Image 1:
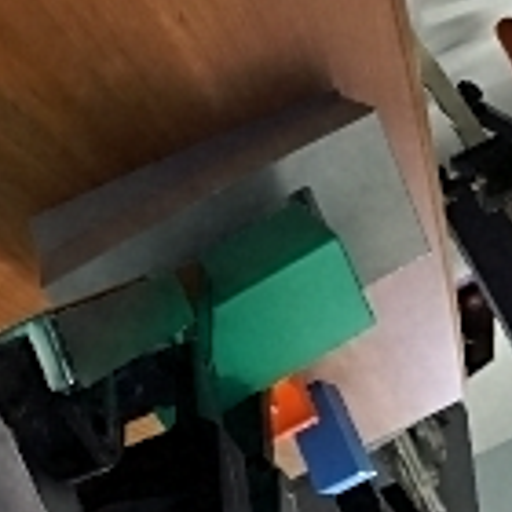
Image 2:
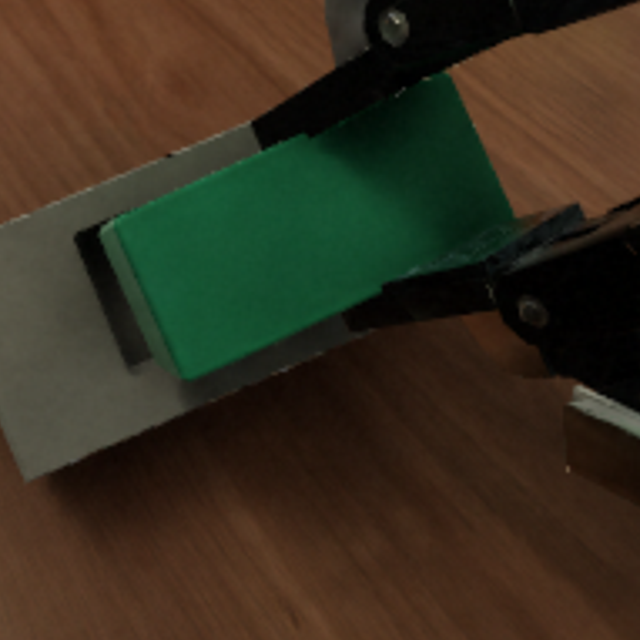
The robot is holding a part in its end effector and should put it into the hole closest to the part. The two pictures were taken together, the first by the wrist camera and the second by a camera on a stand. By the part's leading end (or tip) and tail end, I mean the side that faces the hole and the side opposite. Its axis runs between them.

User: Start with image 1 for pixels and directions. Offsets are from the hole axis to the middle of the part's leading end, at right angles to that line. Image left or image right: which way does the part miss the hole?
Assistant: Image left
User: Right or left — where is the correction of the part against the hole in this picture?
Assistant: Right
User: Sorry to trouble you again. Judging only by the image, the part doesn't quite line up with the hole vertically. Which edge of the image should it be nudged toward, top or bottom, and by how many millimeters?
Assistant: Top, 2.2 mm
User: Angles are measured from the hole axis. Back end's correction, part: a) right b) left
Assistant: b
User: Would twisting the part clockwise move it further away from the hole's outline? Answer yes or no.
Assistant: No
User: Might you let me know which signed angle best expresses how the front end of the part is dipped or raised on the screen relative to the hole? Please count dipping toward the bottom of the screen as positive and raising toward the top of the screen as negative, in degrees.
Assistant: -3°
